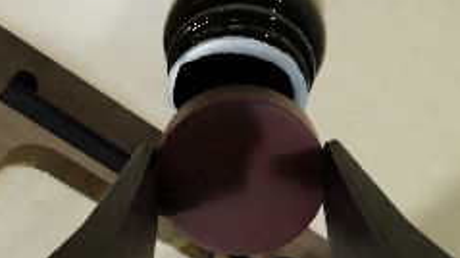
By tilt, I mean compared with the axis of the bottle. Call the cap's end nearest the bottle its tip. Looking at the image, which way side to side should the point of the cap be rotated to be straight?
Right

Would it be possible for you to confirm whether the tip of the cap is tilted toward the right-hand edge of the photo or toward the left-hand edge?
It is tilted toward the left-hand edge.

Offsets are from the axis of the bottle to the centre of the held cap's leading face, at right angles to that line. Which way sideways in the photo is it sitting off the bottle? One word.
right

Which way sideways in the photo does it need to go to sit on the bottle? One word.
left

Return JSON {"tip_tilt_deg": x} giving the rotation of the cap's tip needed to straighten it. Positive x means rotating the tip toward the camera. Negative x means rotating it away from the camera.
{"tip_tilt_deg": 23}

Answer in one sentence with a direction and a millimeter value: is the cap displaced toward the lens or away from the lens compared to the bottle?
It is displaced 9 mm away from the lens.

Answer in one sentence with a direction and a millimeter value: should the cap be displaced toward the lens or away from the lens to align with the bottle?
It should be displaced 9 mm toward the lens.

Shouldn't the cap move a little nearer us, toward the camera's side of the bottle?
Yes
